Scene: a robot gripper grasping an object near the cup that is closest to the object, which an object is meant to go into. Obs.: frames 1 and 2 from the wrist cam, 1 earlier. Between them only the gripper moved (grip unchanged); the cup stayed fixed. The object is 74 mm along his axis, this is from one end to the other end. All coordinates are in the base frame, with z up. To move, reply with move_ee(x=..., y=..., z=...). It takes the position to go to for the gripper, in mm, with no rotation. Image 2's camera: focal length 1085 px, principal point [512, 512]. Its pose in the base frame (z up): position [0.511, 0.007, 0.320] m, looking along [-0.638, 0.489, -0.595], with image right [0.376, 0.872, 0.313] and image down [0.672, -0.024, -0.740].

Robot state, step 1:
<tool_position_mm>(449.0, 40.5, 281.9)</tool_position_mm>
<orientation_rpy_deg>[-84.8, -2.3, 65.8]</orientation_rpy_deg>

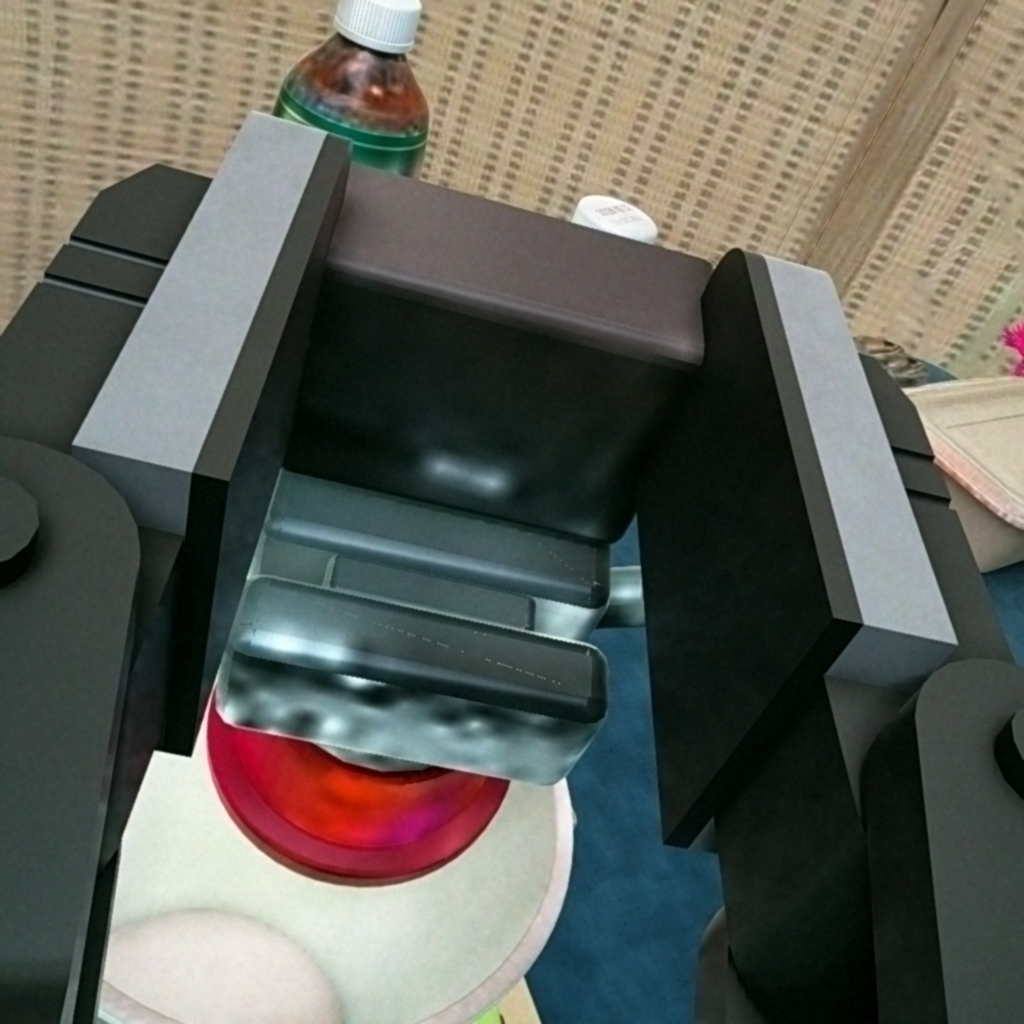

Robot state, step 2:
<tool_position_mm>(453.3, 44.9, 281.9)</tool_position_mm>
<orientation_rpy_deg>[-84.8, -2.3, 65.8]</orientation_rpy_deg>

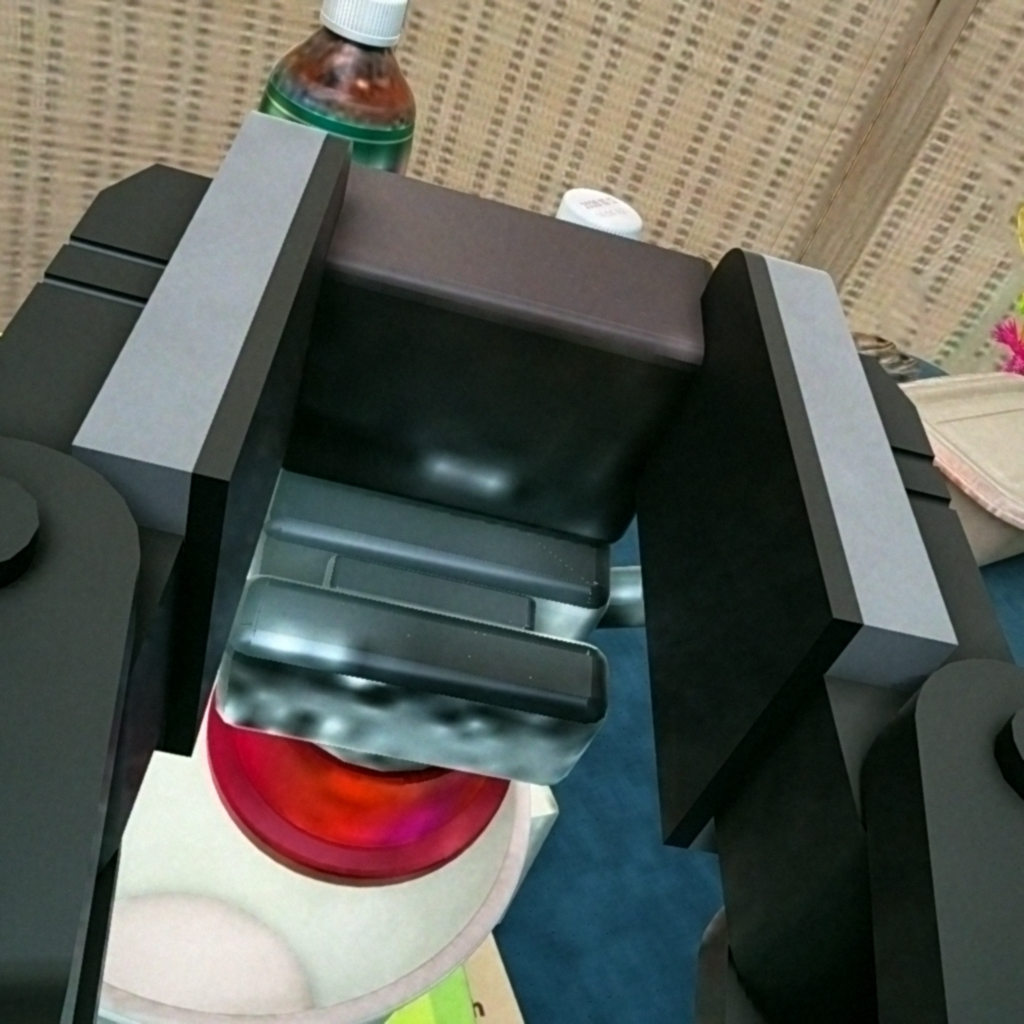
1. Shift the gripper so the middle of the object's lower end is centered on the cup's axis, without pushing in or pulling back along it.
move_ee(x=446.5, y=34.9, z=281.9)
